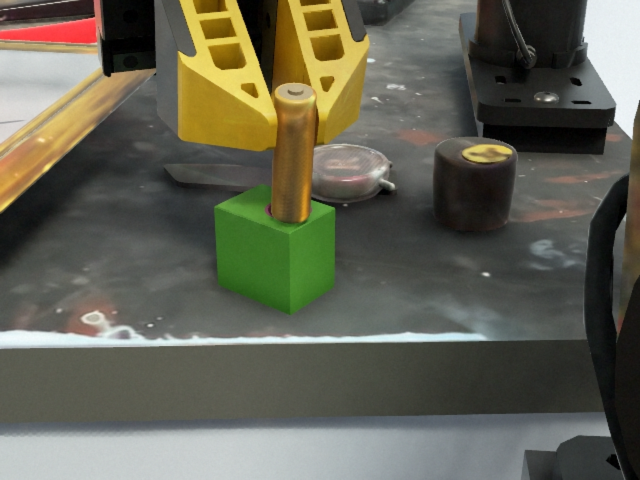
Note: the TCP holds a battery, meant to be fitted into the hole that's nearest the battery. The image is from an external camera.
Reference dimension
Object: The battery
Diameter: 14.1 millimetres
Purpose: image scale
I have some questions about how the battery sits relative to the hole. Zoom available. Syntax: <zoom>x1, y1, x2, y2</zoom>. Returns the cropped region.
<zoom>170, 40, 400, 270</zoom>
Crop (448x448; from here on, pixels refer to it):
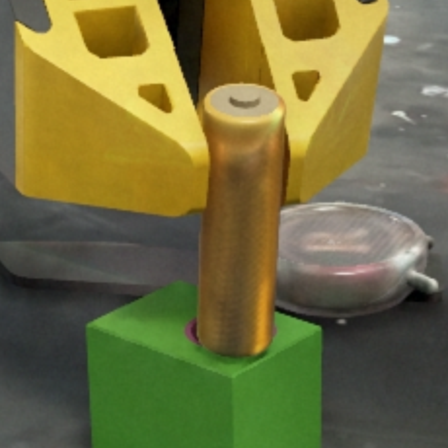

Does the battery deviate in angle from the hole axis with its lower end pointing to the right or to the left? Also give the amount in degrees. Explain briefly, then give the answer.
Lower end at [235, 337]
50 mm back along its center line: [244, 96]
If it were straight, that would be at [232, 76]
The difference has a component of 12.2 px to the right
At about 5.84 px/mm, that's 12.2 / 5.84 = 2.1 mm
Its tail end leans asin(2.1 / 50) = 2° that way, so its lower end points to the left
Answer: 2 degrees left

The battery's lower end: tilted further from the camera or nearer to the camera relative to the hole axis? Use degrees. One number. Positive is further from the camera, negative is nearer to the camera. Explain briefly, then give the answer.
If it were straight, the battery would be seen about 65° from end-on
It's seen about 55° from end-on
Its tail end leans 65 - 55 = 10° nearer to the camera, so its lower end points further from the camera
Answer: 10

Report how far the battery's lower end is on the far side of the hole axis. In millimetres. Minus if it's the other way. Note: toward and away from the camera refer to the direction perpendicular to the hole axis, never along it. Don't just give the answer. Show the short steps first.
Lower end at [235, 337], hole at [230, 330]
Gap along the axis ≈ 2.0 mm
Pushed straight in, it lands at [235, 347]
Its miss has a component of 17.4 px nearer to the camera
Scale that way ≈ 2.27 px/mm
Offset = 17.4 / 2.27 = 7.7 mm
Answer: -7.7
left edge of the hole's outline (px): [190, 330]
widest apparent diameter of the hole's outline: 80 px
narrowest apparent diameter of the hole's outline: 34 px
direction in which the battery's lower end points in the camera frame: [-0.05, 0.80, 0.60]
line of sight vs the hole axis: 65 degrees
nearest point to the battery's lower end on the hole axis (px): [230, 320]
